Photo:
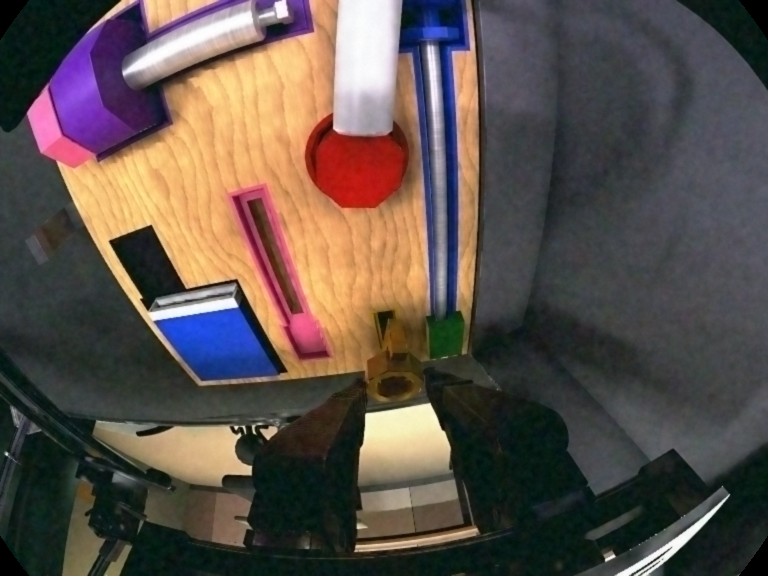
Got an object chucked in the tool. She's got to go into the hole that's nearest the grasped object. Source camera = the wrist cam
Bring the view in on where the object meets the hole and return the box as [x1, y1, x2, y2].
[330, 270, 470, 410]
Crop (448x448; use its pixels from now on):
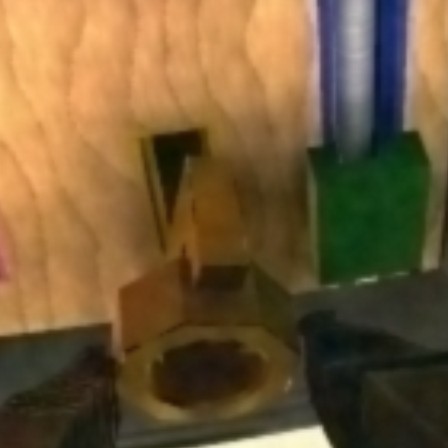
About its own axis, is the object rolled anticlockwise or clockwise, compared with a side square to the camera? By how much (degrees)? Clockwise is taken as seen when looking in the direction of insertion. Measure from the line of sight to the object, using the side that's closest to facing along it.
Clockwise, 13°
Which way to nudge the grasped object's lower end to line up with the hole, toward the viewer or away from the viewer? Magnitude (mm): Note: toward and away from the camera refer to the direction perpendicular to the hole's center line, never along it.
Toward, 3 mm
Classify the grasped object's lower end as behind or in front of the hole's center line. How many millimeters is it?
Behind, 3 mm
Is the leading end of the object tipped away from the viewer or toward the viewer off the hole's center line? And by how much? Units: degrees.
Away, 1°
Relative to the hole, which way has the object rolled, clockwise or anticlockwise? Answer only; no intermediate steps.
Clockwise
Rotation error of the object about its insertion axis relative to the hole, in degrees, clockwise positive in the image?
+15
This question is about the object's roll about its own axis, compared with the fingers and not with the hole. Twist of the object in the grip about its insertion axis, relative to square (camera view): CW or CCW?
CW
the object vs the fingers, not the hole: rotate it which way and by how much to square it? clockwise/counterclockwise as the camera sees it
counterclockwise, 12°
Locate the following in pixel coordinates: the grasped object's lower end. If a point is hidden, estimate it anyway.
(190, 233)
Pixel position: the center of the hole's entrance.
(187, 218)
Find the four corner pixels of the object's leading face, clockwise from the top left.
(185, 153), (231, 156), (193, 300), (154, 299)
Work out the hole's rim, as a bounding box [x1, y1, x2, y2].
[141, 129, 226, 292]
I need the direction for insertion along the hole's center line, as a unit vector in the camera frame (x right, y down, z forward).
[-0.09, -0.64, 0.76]
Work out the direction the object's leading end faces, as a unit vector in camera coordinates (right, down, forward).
[-0.08, -0.63, 0.78]
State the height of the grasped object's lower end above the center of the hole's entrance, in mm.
1 mm
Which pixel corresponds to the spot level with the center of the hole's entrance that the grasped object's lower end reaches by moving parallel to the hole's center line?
(189, 228)
